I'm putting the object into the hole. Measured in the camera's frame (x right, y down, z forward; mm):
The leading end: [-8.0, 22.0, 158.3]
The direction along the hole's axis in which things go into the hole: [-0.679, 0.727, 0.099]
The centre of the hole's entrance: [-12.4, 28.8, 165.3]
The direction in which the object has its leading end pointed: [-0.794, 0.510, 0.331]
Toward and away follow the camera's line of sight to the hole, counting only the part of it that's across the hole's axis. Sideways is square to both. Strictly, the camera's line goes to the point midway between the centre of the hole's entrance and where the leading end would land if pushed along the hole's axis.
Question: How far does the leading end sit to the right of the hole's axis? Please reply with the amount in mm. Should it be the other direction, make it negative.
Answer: -1.1
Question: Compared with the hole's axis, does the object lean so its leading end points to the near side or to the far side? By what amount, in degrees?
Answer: far side, 13°
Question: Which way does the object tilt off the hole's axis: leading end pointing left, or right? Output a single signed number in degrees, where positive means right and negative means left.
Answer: -14
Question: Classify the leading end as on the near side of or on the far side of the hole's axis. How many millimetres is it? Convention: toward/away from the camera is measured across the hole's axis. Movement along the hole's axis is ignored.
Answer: near side, 6.3 mm
